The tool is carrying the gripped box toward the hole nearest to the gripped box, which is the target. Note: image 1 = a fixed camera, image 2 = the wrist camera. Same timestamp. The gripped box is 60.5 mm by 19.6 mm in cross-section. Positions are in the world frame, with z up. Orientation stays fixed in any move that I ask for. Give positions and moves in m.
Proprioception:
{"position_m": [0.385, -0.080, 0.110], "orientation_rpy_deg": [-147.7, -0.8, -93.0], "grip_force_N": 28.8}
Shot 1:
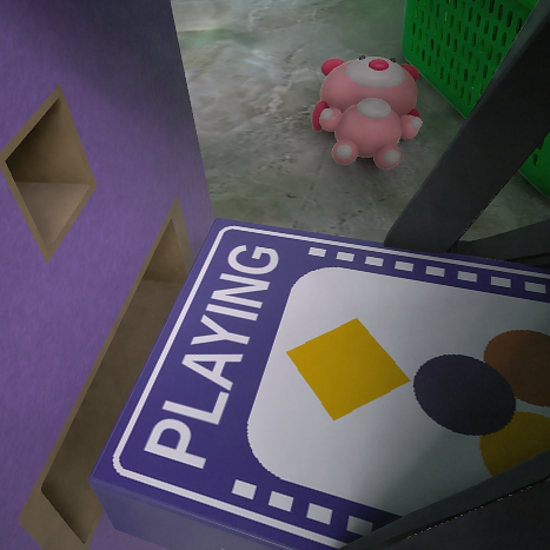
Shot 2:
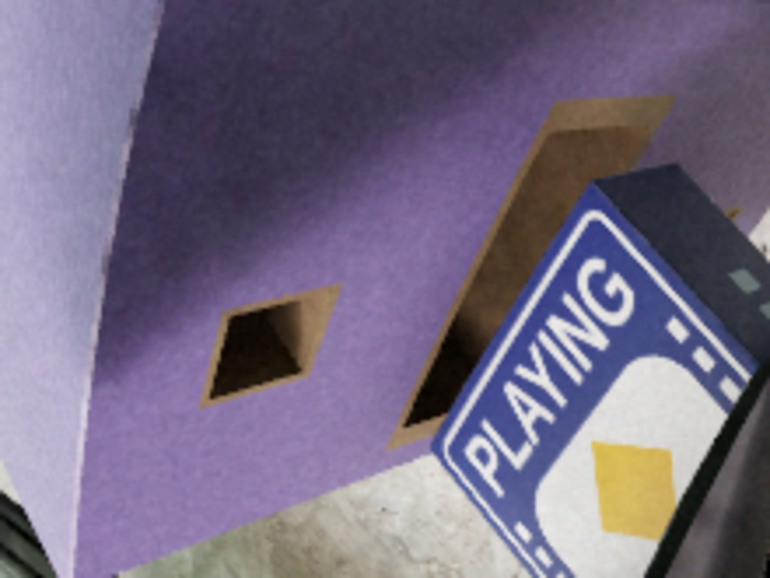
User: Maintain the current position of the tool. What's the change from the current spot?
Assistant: [0.000, 0.000, 0.000]
